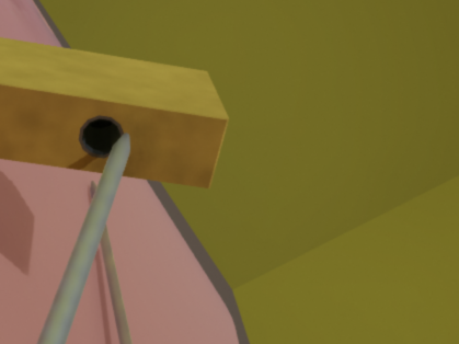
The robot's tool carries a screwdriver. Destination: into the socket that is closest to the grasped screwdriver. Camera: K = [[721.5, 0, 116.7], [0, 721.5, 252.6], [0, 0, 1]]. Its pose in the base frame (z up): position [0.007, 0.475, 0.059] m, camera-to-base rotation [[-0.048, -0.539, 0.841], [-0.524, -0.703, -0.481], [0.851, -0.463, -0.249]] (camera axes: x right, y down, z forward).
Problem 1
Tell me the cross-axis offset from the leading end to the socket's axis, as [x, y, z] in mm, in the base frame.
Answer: [0.0, 2.0, -5.5]
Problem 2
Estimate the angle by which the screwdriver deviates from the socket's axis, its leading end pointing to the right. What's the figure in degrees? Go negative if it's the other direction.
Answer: 12
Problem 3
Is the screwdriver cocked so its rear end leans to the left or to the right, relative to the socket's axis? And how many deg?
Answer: left, 12°
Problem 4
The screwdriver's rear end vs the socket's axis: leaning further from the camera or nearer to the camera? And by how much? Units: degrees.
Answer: further, 2°
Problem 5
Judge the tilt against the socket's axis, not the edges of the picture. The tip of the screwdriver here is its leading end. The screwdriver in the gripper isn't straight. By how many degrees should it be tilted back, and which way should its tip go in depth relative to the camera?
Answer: 2°, tip away from the camera
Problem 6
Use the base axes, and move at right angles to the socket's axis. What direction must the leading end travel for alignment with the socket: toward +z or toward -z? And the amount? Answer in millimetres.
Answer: -z, 5.5 mm
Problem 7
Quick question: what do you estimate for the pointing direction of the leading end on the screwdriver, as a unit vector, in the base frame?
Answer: [0.98, -0.08, 0.21]
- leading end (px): [126, 135]
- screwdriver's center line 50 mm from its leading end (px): [81, 258]
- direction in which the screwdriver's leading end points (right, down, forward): [0.17, -0.57, 0.81]
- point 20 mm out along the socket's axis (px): [103, 174]
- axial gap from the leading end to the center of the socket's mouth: 2.4 mm
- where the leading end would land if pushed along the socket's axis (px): [125, 131]
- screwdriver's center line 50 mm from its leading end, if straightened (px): [141, 249]
